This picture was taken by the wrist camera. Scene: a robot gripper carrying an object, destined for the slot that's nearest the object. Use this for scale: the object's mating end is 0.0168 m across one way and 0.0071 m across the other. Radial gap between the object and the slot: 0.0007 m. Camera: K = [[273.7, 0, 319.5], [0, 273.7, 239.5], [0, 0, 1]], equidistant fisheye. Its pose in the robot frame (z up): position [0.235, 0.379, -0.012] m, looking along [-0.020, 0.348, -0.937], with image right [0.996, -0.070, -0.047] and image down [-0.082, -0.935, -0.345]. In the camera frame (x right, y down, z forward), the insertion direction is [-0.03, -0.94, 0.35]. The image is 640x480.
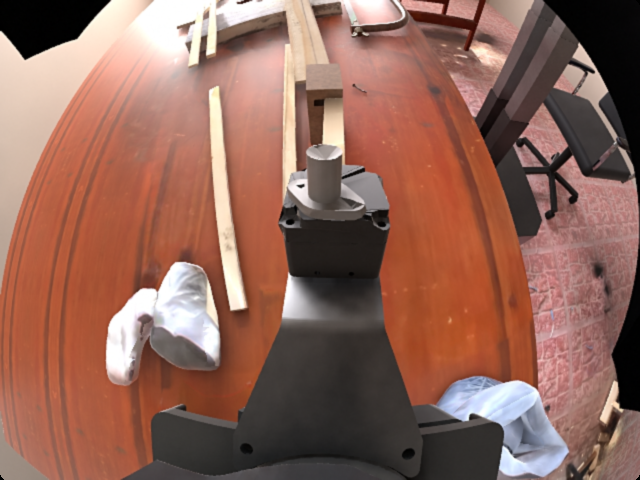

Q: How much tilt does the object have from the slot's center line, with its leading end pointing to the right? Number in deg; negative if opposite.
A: 4

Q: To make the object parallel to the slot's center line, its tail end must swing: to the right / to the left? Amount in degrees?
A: right, 4°

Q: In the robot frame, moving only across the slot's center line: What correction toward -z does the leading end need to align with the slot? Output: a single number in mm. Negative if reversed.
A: 3

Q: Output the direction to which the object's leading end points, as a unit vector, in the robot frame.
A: [0.10, 0.99, 0.00]

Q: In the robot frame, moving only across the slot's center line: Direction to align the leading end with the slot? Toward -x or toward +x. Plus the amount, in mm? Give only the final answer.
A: -x, 9 mm

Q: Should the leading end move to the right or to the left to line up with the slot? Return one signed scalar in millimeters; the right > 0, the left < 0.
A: -9

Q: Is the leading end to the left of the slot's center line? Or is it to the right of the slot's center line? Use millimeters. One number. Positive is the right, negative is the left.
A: 9

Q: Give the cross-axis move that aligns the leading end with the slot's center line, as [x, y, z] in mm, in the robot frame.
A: [-8.9, 0.4, -2.8]

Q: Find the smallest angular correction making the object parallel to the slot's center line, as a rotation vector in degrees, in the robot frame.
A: [0, 0, 4]
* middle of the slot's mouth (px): [323, 102]
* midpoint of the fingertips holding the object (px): [326, 428]
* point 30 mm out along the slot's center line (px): [325, 125]
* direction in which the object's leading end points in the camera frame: [0.03, -0.94, 0.34]
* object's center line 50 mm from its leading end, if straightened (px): [337, 140]
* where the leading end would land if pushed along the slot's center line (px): [333, 99]
